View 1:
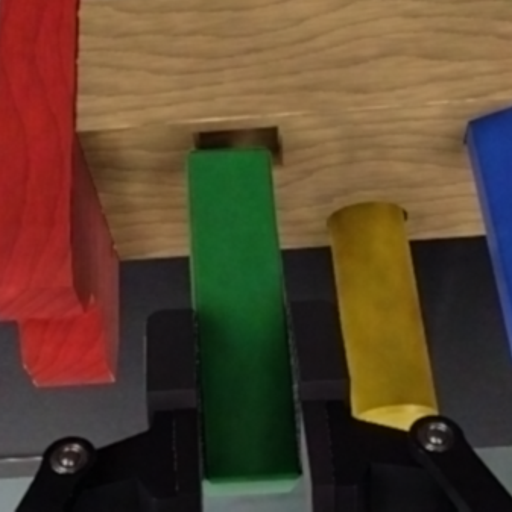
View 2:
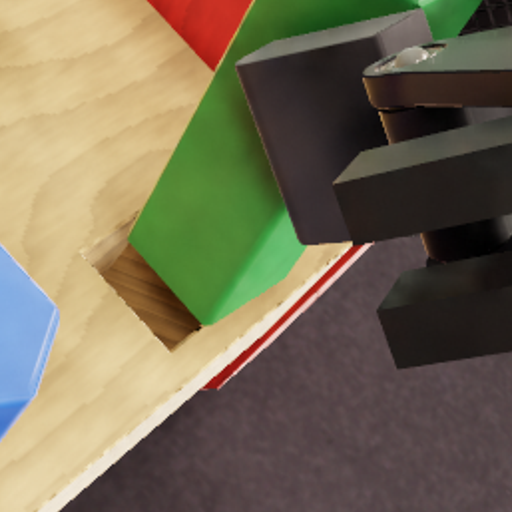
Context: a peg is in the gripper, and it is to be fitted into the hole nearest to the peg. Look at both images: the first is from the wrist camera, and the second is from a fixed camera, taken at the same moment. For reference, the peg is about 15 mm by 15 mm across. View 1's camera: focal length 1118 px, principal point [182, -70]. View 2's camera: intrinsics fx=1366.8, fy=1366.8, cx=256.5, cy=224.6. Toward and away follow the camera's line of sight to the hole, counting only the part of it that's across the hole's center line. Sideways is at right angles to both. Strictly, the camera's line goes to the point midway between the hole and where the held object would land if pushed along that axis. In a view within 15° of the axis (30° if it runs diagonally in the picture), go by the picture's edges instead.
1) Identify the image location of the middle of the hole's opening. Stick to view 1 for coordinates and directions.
[238, 150]
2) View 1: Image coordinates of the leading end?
[226, 162]
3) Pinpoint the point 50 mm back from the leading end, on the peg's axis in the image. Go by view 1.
[249, 460]
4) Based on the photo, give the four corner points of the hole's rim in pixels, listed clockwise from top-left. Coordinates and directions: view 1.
[194, 133], [279, 126], [281, 167], [200, 172]
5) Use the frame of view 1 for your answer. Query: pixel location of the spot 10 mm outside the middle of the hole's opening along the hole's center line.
[242, 199]
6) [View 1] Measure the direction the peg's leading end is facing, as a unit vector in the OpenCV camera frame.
[-0.05, -0.83, 0.55]
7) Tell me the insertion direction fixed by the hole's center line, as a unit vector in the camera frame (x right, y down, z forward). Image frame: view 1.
[-0.03, -0.77, 0.64]
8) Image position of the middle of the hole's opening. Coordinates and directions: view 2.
[168, 269]
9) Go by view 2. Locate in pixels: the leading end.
[205, 260]
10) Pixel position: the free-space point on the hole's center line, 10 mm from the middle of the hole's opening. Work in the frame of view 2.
[203, 227]
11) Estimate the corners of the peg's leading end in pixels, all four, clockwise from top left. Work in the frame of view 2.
[120, 239], [207, 191], [286, 279], [203, 333]
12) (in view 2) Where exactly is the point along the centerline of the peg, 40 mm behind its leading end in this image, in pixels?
[347, 31]
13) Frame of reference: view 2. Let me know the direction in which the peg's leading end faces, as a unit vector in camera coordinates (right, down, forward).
[-0.38, 0.58, 0.72]
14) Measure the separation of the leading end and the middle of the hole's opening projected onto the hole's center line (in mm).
4 mm
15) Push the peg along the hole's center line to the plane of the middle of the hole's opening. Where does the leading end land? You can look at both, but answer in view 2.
[192, 274]
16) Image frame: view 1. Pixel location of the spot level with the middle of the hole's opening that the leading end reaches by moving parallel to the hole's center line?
[225, 145]
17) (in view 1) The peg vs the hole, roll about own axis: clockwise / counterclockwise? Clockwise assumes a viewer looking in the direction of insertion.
Clockwise
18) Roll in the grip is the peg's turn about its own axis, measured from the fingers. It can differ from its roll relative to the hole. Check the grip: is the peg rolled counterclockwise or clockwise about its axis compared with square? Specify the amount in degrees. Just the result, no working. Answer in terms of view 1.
Clockwise, 3°
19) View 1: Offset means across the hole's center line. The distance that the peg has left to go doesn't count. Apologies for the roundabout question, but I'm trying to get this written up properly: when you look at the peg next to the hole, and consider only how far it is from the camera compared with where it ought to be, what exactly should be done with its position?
Move it farther from the camera
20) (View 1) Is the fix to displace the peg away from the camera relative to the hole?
Yes
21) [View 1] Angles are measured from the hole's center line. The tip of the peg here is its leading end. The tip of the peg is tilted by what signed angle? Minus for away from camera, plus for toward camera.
+6°
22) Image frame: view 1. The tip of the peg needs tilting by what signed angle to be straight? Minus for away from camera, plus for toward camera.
-6°
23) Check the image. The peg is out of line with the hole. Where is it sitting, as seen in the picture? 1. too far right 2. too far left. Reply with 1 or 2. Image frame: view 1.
2
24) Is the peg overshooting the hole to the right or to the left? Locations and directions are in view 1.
left
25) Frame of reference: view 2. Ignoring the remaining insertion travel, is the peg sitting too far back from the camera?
Yes.
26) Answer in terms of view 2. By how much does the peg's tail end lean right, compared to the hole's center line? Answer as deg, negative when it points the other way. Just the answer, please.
-6
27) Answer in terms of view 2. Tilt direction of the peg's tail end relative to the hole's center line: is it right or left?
Left
